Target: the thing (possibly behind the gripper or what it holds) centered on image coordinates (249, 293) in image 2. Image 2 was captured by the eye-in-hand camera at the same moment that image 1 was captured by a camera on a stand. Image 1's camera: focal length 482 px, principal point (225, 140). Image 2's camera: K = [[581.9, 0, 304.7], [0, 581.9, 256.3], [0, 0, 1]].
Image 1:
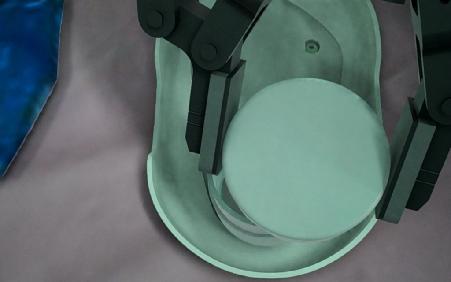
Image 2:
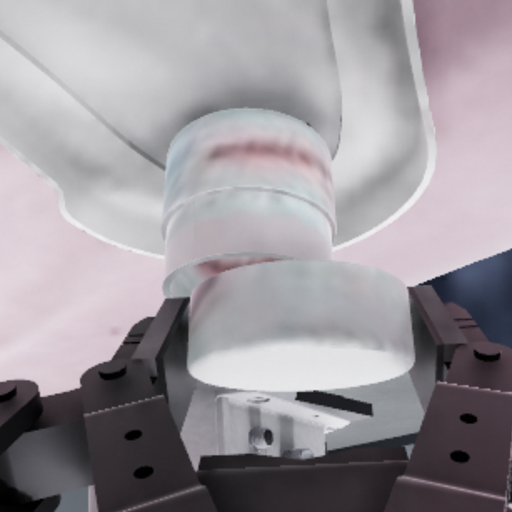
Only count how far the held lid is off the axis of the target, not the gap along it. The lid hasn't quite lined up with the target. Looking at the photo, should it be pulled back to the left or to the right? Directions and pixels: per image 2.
It should be pulled back to the left.

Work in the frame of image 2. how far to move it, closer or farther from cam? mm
farther, 3.3 mm

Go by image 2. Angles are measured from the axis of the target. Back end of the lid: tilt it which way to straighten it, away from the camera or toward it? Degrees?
Toward the camera, 5°
